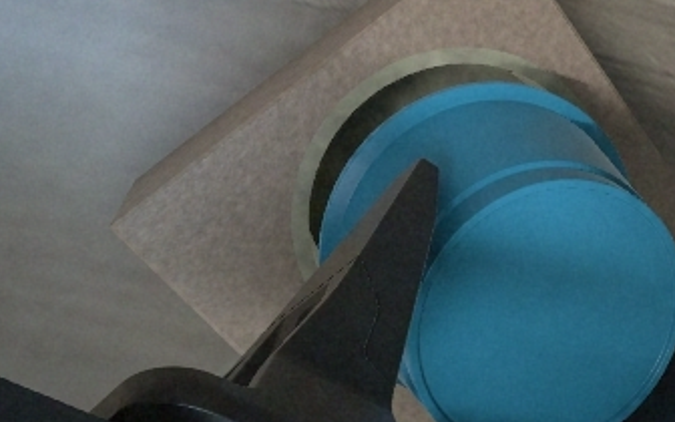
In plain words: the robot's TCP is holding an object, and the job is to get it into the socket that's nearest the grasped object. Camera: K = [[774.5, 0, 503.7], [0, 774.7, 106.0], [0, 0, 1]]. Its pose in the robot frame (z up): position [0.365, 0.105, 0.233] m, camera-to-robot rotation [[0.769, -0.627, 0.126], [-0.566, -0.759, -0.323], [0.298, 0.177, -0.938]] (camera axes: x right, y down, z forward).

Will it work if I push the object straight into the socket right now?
Yes. It's lined up and straight, so push it straight in.
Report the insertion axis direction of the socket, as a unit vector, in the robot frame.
[0.00, 0.00, -1.00]
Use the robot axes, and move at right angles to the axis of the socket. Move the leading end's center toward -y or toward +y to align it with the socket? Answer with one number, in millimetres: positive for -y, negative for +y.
1
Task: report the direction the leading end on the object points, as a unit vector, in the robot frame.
[-0.02, 0.03, -1.00]
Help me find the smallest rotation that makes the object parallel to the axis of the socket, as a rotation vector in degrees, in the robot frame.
[-2, -1, 0]
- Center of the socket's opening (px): [461, 210]
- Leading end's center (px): [484, 241]
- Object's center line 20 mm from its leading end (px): [513, 275]
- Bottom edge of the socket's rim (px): [462, 347]
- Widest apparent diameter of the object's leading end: 328 px
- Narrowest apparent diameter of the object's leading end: 290 px
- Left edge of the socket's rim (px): [308, 225]
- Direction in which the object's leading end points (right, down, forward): [-0.33, -0.19, 0.92]
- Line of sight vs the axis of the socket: 22.9°
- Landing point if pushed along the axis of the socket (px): [457, 207]
